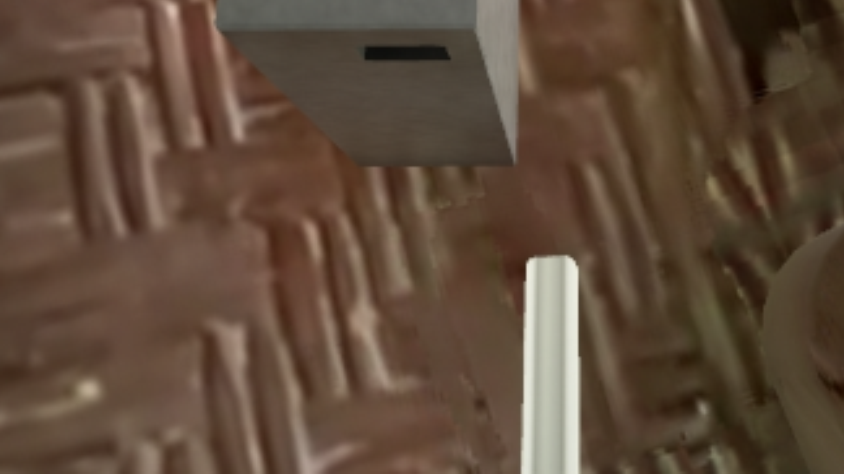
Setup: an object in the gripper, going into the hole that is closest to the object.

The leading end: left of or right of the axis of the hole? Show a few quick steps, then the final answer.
Leading end at [552, 259], hole at [404, 53]
Gap along the axis ≈ 25.3 mm
Pushed straight in, it lands at [553, 48]
Its miss has a component of 149.3 px right
Scale that way ≈ 8.15 px/mm
Offset = 149.3 / 8.15 = 18.3 mm
=> right
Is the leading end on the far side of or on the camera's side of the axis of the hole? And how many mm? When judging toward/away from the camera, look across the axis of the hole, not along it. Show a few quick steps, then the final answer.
Leading end at [552, 259], hole at [404, 53]
Gap along the axis ≈ 25.3 mm
Pushed straight in, it lands at [553, 48]
Its miss has a component of 8.9 px towards the camera
Scale that way ≈ 2.49 px/mm
Offset = 8.9 / 2.49 = 3.6 mm
=> camera's side, 3.6 mm
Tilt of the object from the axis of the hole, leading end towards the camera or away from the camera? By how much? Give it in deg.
away, 8°
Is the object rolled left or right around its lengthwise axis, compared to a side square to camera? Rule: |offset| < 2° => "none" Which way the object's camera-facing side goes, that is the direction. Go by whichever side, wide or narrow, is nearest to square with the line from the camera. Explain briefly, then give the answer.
Across its leading end, its midline runs from [528, 261] to [576, 258]
Square to the camera, that would run from [528, 259] to [576, 259]
So it's rolled about 10° left
=> left
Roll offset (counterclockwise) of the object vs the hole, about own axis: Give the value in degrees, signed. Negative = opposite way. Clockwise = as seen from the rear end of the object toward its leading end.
9
